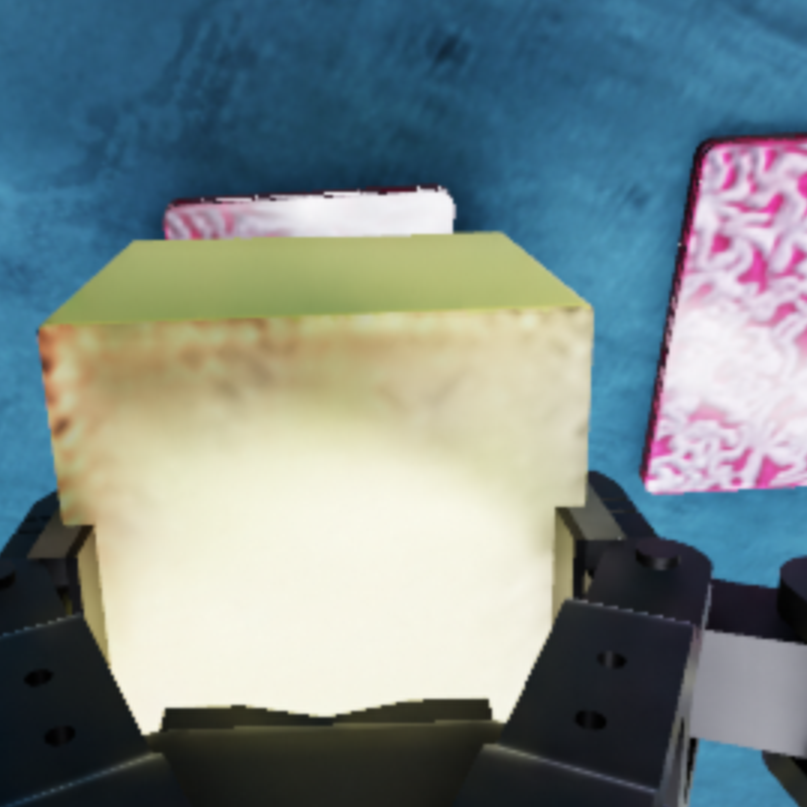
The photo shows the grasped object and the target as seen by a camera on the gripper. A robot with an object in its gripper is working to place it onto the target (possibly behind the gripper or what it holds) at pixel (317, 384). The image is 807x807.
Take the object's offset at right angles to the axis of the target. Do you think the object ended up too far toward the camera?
Yes

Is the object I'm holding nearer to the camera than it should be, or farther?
It's nearer than it should be.

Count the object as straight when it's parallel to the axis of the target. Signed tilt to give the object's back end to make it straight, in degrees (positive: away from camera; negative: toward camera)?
+15°

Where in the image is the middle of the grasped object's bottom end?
[324, 416]

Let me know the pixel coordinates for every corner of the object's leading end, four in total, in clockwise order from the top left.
[130, 241], [505, 224], [500, 573], [164, 587]

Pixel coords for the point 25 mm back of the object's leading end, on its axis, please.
[326, 464]

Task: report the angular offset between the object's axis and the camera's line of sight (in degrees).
20

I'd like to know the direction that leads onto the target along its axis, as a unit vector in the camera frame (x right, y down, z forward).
[-0.03, -0.52, 0.85]

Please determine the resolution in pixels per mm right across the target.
4.5

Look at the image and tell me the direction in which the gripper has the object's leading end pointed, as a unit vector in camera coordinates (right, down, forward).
[0.00, -0.28, 0.96]

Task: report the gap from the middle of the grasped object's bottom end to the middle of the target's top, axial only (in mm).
18

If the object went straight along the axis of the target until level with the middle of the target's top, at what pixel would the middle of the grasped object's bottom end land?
[321, 369]
